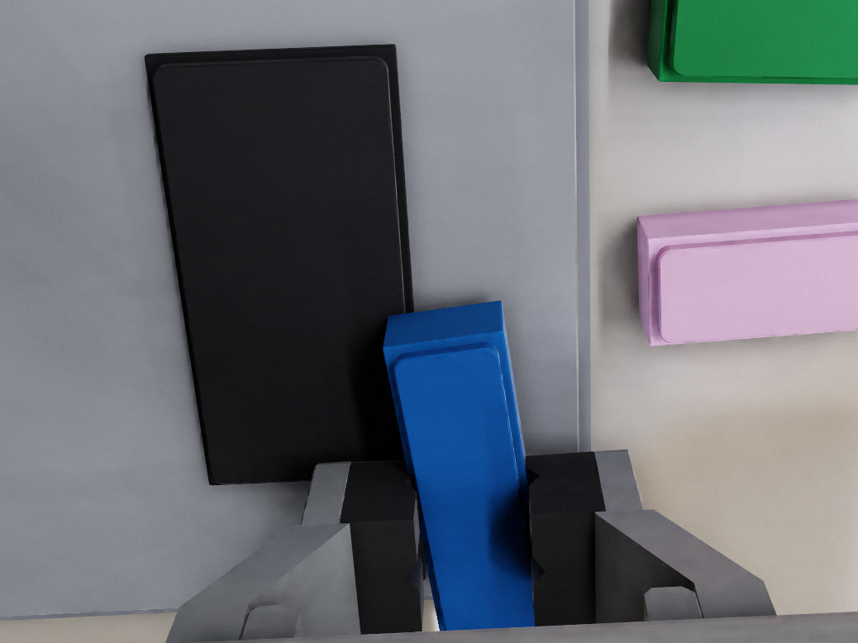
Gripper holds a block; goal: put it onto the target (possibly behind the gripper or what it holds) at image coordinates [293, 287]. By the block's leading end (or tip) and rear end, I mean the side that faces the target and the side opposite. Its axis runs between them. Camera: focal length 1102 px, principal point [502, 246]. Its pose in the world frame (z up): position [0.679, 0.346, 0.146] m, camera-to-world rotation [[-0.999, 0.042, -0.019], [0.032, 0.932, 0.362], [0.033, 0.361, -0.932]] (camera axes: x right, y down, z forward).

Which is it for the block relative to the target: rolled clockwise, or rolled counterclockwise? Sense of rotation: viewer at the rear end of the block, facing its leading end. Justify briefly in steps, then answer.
Across its leading end, its midline runs from [416, 464] to [524, 449]
Matched to the target, that would run from [416, 459] to [525, 454]
So it's rolled about 6° counterclockwise
Answer: counterclockwise

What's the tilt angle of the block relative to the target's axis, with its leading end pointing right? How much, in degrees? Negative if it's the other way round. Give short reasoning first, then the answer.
Leading end at [470, 456]
10 mm back along its center line: [470, 496]
If it were straight, that would be at [471, 496]
The difference has a component of 0.5 px left
At about 7.27 px/mm, that's 0.5 / 7.27 = 0.1 mm
Its rear end leans asin(0.1 / 10) = 1° that way, so its leading end points right
Answer: 1

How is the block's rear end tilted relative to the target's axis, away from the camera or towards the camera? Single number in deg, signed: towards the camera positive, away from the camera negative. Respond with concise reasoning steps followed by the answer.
If it were straight, the block would be seen about 32° from end-on
It's seen about 32° from end-on
Its rear end leans 32 - 32 = 0°
Answer: 0

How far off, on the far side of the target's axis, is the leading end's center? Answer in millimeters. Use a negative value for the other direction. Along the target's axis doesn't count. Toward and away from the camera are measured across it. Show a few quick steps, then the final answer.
Leading end at [470, 456], target at [293, 287]
Gap along the axis ≈ 0.3 mm
Pushed straight on, it lands at [470, 455]
Its miss has a component of 143.5 px away from the camera
Scale that way ≈ 6.31 px/mm
Offset = 143.5 / 6.31 = 22.7 mm
Answer: 22.7

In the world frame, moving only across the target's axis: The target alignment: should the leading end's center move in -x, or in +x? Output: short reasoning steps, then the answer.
Move right ≈ -28.0 mm, along [-0.98, 0.20, 0.00]
Move away from the camera ≈ -22.7 mm, along [0.20, 0.98, 0.00]
x: -28.0 × -0.98 + -22.7 × 0.2 = 22.9 mm
Answer: +x

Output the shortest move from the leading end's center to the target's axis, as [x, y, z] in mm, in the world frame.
[23.0, -27.8, 0.0]

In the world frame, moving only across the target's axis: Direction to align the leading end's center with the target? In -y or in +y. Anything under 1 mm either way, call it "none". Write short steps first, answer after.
Move right ≈ -28.0 mm, along [-0.98, 0.20, 0.00]
Move away from the camera ≈ -22.7 mm, along [0.20, 0.98, 0.00]
y: -28.0 × 0.2 + -22.7 × 0.98 = -27.8 mm
Answer: -y

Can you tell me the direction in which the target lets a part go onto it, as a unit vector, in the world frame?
[0.00, 0.00, -1.00]

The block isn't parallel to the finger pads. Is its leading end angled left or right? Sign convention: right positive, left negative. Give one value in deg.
0

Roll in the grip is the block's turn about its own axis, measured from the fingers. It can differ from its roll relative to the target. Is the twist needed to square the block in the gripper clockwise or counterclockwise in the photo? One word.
clockwise
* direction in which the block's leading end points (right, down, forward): [-0.02, -0.37, 0.93]
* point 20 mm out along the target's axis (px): [268, 353]
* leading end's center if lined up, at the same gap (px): [292, 288]
